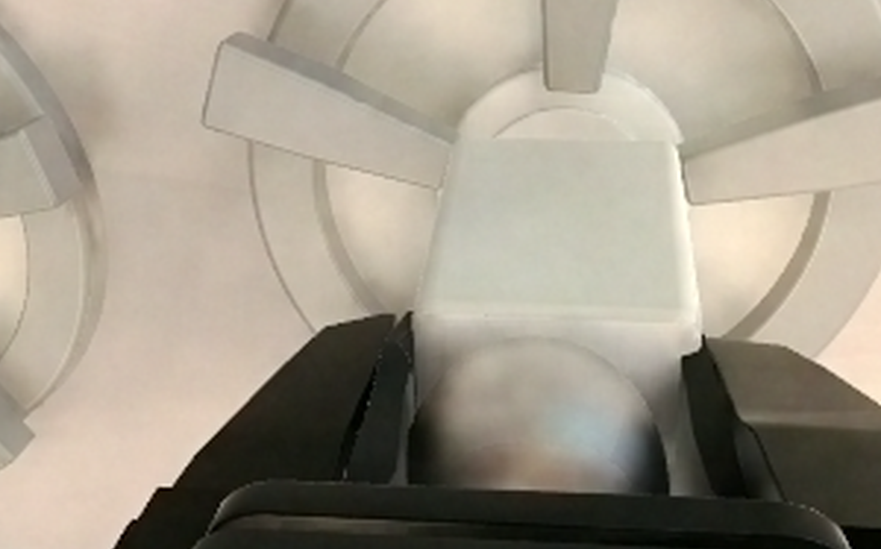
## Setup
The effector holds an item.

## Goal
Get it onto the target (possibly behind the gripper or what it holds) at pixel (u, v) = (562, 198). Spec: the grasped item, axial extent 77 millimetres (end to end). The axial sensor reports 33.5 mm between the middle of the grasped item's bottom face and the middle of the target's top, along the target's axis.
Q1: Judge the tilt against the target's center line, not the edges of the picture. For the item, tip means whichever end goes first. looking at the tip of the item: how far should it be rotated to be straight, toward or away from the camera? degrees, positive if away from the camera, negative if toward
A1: -2°

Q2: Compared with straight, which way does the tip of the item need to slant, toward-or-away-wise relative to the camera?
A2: Toward the camera

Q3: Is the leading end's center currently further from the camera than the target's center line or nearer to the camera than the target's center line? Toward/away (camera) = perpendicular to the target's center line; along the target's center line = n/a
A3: Nearer

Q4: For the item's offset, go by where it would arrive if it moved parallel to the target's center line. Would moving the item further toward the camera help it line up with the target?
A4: No
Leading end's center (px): (559, 243)
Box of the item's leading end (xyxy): [451, 136, 679, 344]
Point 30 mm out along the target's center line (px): (560, 261)
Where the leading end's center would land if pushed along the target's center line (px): (561, 175)
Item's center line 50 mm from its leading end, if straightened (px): (554, 416)
